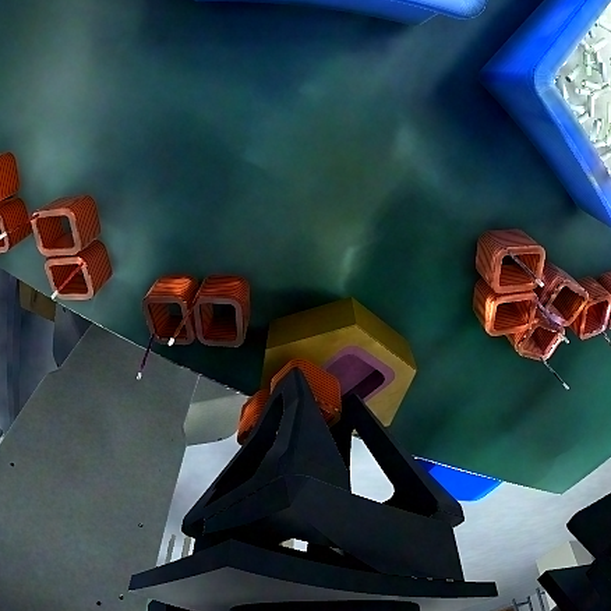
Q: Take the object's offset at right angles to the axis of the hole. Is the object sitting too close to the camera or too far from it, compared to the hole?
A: Too close

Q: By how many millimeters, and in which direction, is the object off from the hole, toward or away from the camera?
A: 5.3 mm toward the camera

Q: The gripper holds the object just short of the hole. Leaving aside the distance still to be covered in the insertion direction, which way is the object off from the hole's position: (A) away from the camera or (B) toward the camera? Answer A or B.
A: B

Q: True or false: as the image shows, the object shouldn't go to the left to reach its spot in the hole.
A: True

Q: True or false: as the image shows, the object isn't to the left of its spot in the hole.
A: False

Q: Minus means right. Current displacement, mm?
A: 24.4 mm
